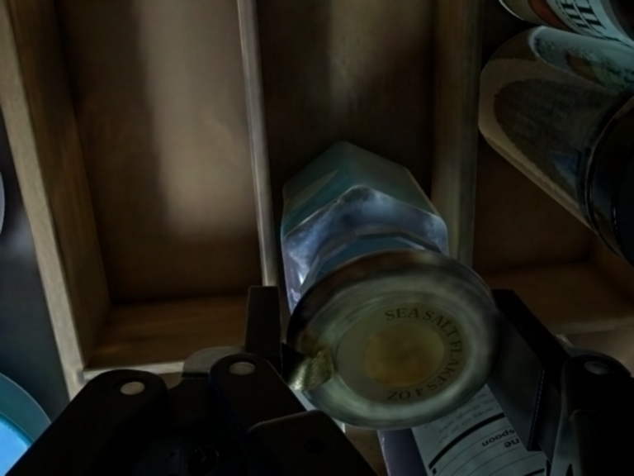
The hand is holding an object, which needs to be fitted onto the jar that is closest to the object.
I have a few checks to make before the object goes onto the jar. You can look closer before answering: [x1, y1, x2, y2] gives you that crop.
[220, 96, 600, 476]
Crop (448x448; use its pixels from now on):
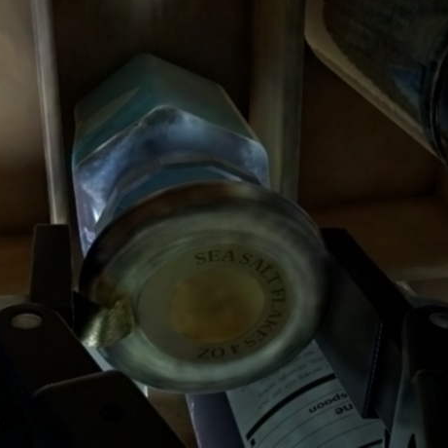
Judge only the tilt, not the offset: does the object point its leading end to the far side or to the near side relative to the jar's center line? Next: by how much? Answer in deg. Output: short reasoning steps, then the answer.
If it were straight, the object would be seen about 33° from end-on
It's seen about 41° from end-on
Its back end leans 41 - 33 = 8° to the far side, so its leading end points to the near side
Final answer: Near side, 8°
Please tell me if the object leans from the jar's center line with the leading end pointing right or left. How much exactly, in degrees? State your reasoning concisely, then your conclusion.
Leading end at [203, 284]
10 mm back along its center line: [212, 318]
If it were straight, that would be at [214, 312]
The difference has a component of 3.8 px left
At about 5.32 px/mm, that's 3.8 / 5.32 = 0.7 mm
Its back end leans asin(0.7 / 10) = 4° that way, so its leading end points right
Final answer: Right, 4°
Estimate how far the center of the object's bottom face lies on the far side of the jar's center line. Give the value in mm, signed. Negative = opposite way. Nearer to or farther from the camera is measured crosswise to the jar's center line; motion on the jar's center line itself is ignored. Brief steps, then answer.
Leading end at [203, 284], jar at [189, 248]
Gap along the axis ≈ 24.4 mm
Pushed straight on, it lands at [183, 229]
Its miss has a component of 20.4 px to the near side
Scale that way ≈ 3.85 px/mm
Offset = 20.4 / 3.85 = 5.3 mm
Final answer: -5.3
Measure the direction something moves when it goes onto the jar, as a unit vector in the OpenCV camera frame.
[-0.09, -0.38, 0.92]
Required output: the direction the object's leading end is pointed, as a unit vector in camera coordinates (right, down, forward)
[-0.07, -0.52, 0.85]
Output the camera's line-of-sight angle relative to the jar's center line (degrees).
30°
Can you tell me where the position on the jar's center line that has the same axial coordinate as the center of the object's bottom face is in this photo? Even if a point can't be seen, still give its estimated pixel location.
[211, 305]
